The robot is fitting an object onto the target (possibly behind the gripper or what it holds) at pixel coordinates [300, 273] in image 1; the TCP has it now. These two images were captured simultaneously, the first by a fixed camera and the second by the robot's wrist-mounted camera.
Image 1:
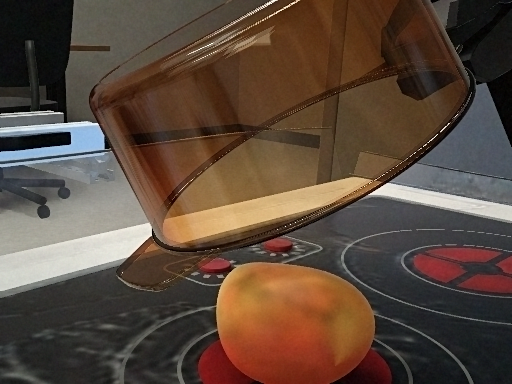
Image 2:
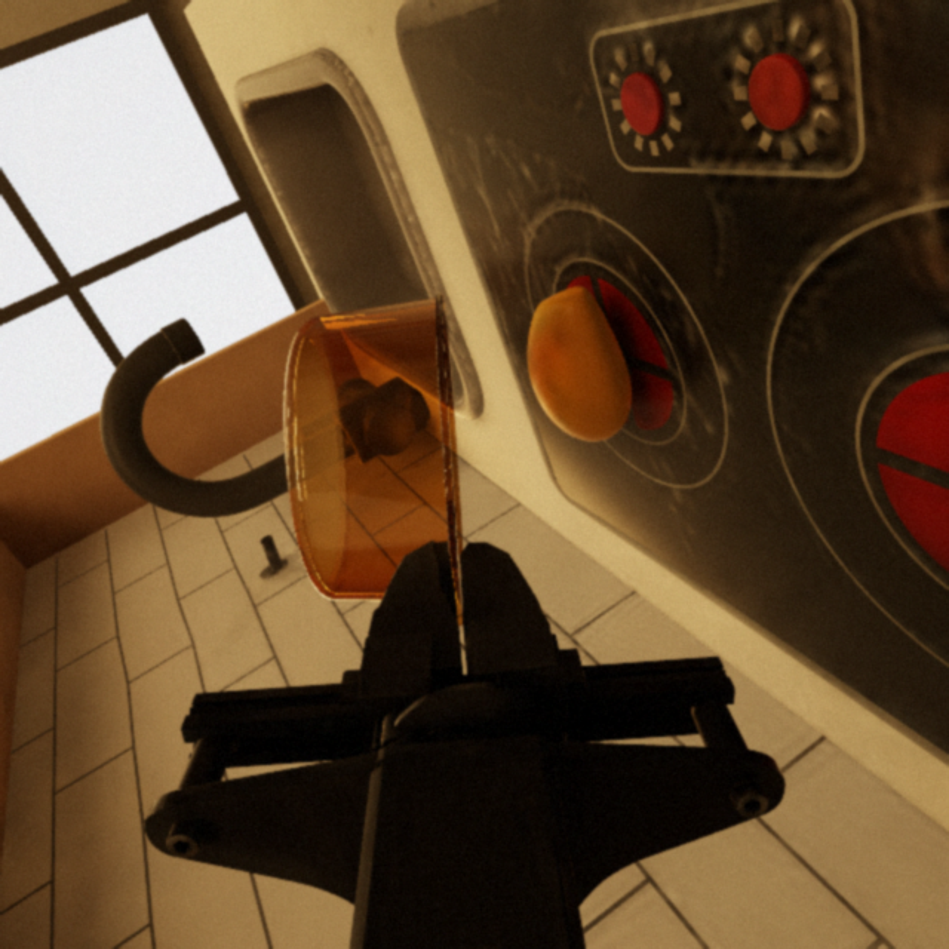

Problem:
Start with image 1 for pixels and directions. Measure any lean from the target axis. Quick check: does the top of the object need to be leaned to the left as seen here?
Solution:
No.

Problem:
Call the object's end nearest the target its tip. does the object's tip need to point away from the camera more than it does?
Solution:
no

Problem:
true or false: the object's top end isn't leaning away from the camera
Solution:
true
